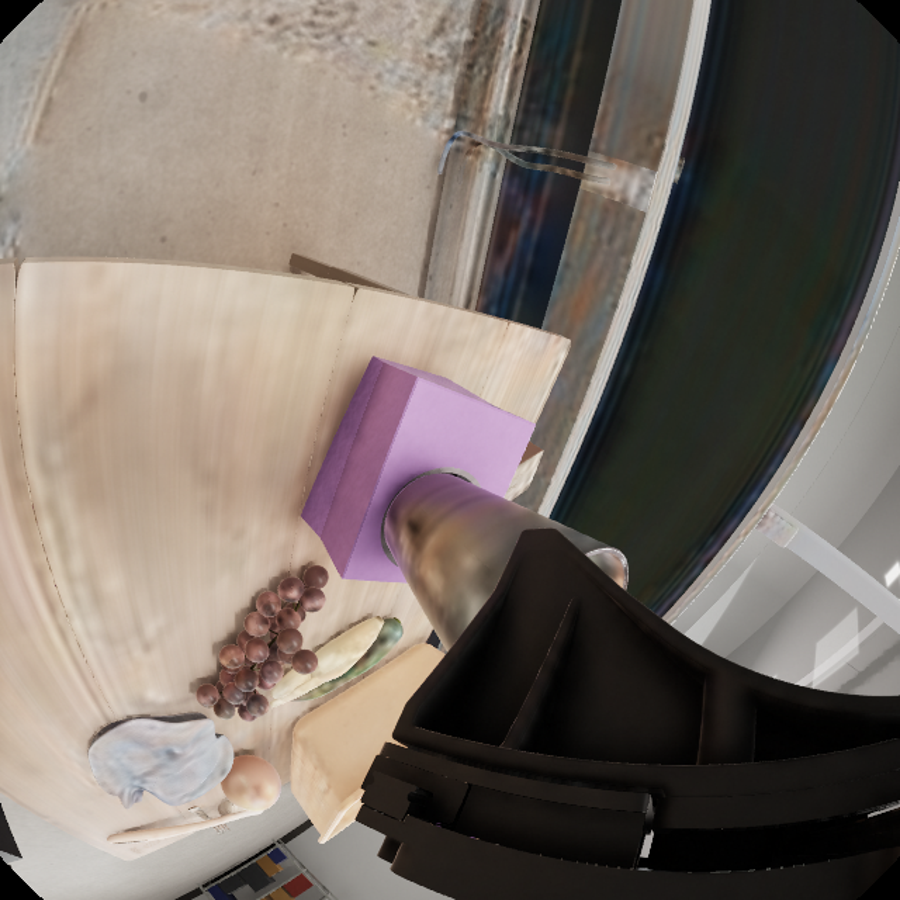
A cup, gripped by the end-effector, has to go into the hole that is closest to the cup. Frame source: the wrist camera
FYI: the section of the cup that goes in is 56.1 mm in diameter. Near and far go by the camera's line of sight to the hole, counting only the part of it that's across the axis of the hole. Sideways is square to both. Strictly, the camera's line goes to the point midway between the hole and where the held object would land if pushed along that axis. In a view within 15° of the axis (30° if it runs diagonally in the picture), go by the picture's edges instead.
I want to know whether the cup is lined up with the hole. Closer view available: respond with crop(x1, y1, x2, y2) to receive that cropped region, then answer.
crop(290, 340, 530, 580)
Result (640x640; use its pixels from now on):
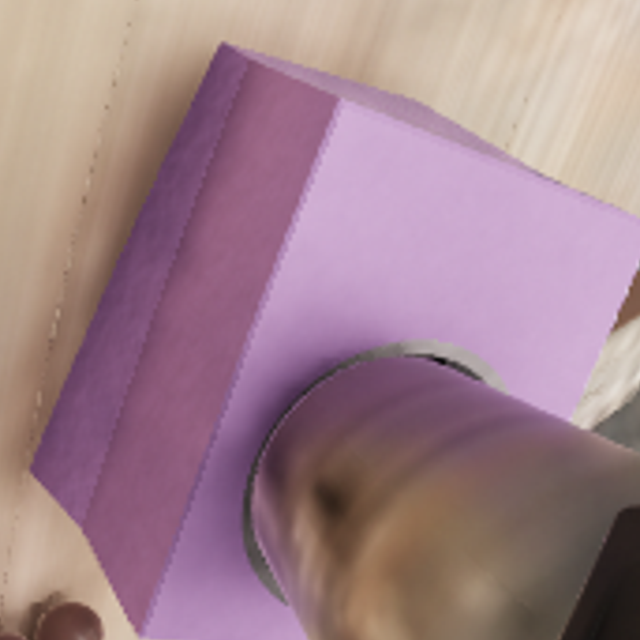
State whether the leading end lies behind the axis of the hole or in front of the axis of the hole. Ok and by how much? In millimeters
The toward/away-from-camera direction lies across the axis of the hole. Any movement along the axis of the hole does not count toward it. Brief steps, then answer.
Leading end at [367, 473], hole at [388, 487]
Gap along the axis ≈ 3.1 mm
Pushed straight in, it lands at [360, 466]
Its miss has a component of 35.0 px toward the viewer
Scale that way ≈ 3.78 px/mm
Offset = 35.0 / 3.78 = 9.3 mm
So: in front, 9.3 mm
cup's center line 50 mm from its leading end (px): [519, 614]
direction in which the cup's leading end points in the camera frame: [-0.53, -0.34, 0.78]
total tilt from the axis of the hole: 1°
